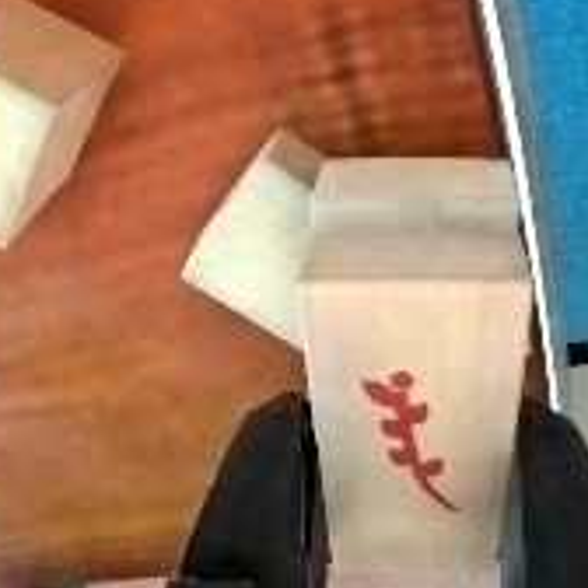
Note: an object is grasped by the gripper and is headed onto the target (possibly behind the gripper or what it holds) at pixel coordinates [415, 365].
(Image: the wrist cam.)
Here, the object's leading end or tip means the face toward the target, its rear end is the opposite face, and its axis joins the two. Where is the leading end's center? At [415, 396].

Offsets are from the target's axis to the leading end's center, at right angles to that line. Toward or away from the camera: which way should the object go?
Toward the camera
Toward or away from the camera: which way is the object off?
Away from the camera
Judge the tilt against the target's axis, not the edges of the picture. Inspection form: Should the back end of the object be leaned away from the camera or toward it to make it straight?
The back end should be leaned 4.0° away from the camera.
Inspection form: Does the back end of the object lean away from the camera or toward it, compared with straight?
The back end leans 4.0° toward the camera.
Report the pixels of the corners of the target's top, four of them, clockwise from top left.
[307, 199], [523, 201], [491, 484], [340, 481]
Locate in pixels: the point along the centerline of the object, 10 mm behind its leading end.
[415, 437]
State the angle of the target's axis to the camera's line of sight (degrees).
41.3 deg
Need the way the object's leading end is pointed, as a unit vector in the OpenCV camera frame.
[0.02, -0.67, 0.74]
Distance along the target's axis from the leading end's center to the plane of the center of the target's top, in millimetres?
3.2 mm
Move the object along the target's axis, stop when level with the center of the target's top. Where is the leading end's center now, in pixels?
[415, 383]
